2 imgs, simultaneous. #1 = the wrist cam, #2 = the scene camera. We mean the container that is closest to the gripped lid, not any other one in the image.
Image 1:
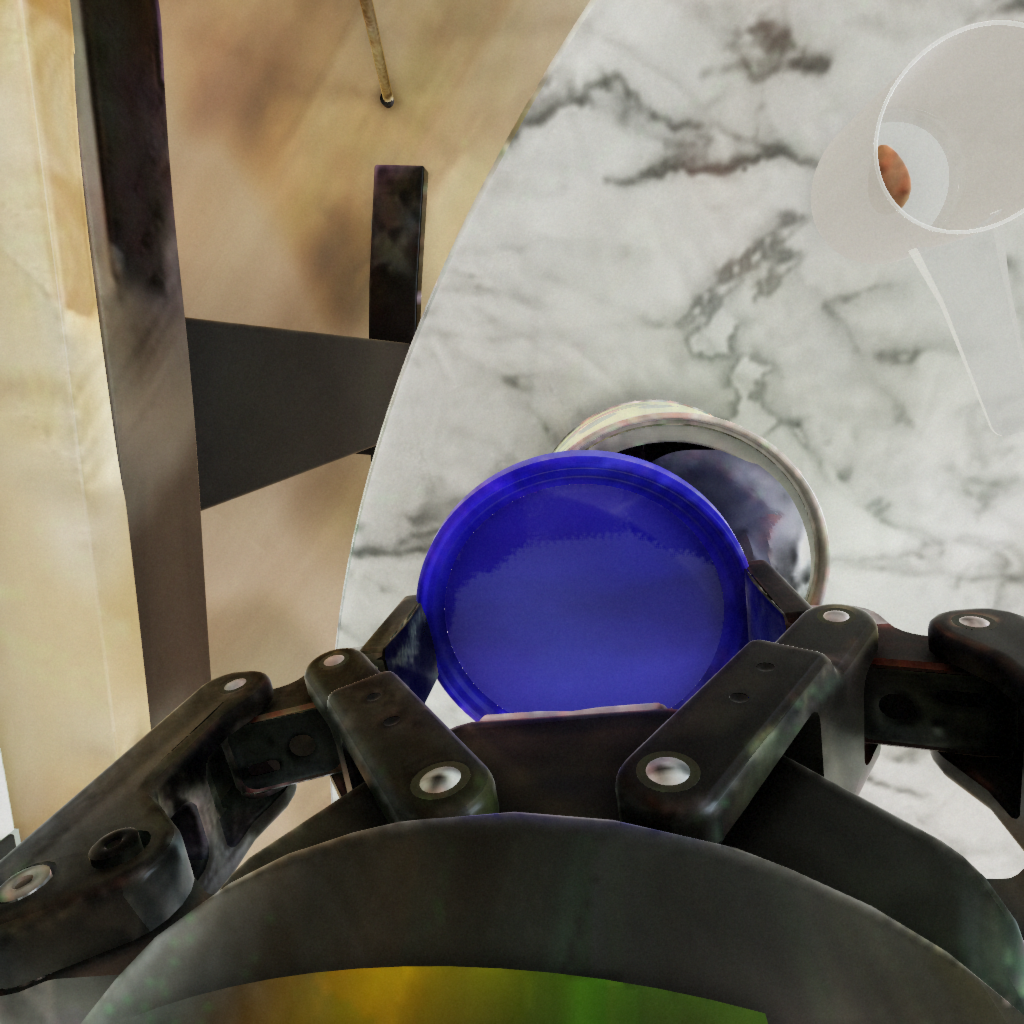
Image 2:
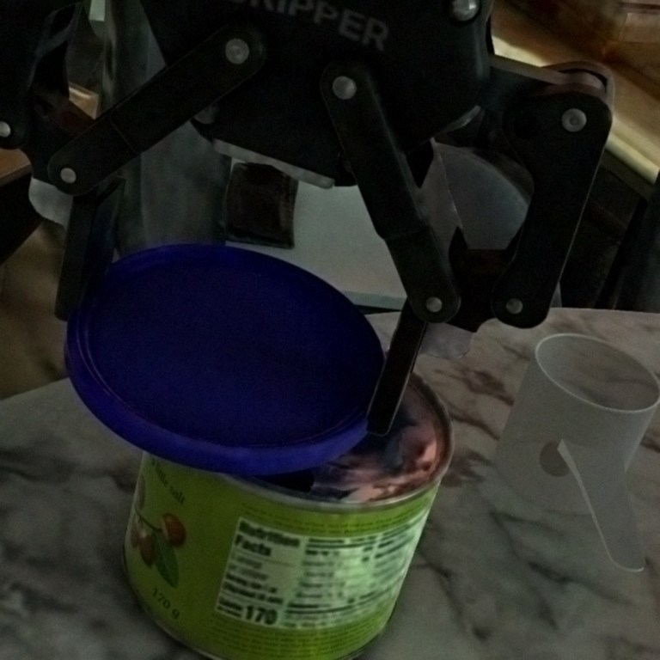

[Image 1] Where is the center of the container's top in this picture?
[665, 569]
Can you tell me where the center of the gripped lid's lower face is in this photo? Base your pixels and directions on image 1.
[580, 610]
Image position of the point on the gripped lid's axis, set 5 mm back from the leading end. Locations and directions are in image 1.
[580, 620]
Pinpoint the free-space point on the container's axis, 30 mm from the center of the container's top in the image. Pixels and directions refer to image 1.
[681, 614]
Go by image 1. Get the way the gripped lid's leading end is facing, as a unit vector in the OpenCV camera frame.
[0.10, -0.33, 0.94]
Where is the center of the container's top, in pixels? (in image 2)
[308, 402]
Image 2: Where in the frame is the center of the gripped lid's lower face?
[227, 360]
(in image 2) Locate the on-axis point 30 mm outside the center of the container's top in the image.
[334, 312]
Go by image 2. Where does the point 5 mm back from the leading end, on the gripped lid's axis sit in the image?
[230, 346]
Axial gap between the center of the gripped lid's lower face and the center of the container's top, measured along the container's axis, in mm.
8.5 mm
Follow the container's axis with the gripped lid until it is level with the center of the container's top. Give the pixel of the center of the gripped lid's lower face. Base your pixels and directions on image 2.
[221, 385]
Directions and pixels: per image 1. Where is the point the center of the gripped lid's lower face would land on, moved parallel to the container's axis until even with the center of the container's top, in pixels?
[581, 598]
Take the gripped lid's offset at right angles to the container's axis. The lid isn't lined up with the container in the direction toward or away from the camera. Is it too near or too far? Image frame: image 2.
Too near
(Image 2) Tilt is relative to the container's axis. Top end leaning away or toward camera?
toward
